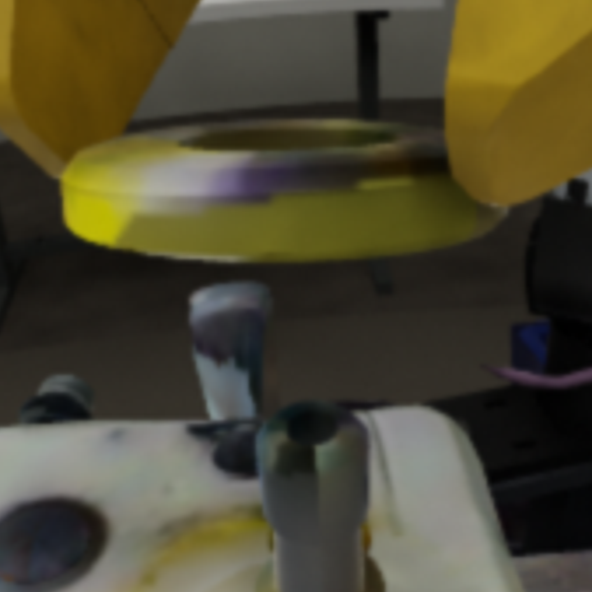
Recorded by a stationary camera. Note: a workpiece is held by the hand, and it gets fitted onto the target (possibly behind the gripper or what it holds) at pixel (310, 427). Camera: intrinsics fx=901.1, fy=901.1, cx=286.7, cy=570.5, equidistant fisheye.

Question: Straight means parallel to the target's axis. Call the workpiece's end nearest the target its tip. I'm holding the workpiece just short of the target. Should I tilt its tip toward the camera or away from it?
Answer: Away from the camera.

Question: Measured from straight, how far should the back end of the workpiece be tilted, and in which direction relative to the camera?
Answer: 10°, toward the camera

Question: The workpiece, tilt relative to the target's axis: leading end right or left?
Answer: left

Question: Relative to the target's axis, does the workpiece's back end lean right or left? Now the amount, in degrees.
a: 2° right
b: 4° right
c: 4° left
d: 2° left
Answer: b
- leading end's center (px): (292, 203)
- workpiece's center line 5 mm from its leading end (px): (292, 144)
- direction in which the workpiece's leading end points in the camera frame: [-0.01, 0.81, 0.59]
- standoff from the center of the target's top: 23.5 mm
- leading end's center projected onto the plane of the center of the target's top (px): (307, 428)
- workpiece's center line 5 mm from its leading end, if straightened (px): (288, 147)
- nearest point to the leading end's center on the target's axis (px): (296, 203)
